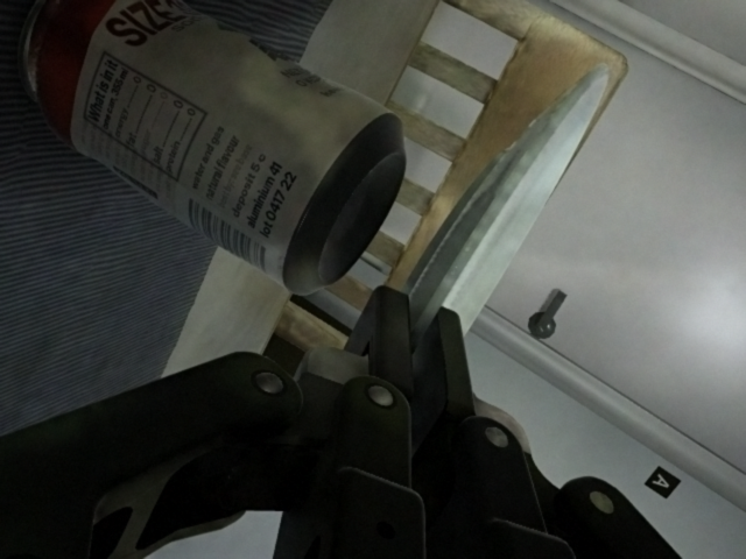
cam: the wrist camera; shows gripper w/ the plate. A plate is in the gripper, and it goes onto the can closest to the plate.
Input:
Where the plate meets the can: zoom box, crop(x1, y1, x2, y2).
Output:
crop(200, 30, 590, 420)
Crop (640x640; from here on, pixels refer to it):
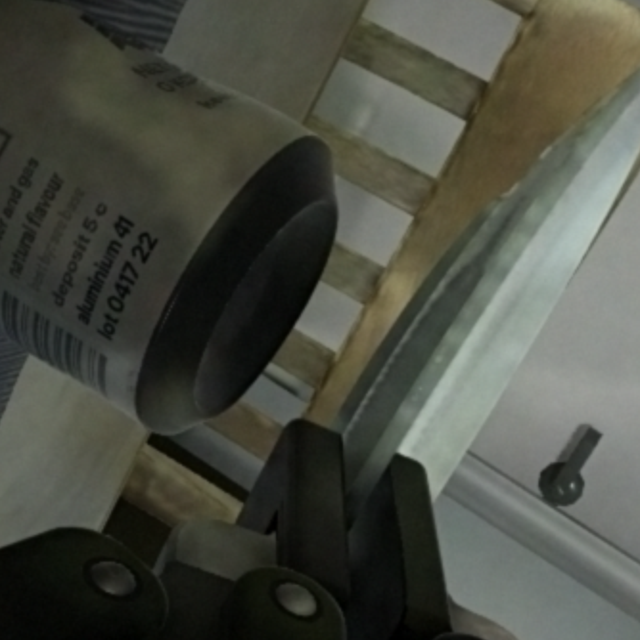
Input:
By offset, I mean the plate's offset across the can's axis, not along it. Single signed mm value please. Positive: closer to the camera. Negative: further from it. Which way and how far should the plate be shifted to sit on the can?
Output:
-8.3
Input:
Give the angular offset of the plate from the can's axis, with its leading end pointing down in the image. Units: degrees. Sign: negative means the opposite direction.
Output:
1
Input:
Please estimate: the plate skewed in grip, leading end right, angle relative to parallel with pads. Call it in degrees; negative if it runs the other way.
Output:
-65
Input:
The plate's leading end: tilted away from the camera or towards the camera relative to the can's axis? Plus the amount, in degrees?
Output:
0 degrees
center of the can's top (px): (262, 315)
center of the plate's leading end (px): (397, 379)
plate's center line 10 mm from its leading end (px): (444, 408)
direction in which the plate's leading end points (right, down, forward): [-0.82, -0.53, 0.20]
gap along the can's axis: 30.3 mm
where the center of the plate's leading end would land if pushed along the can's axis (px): (263, 293)
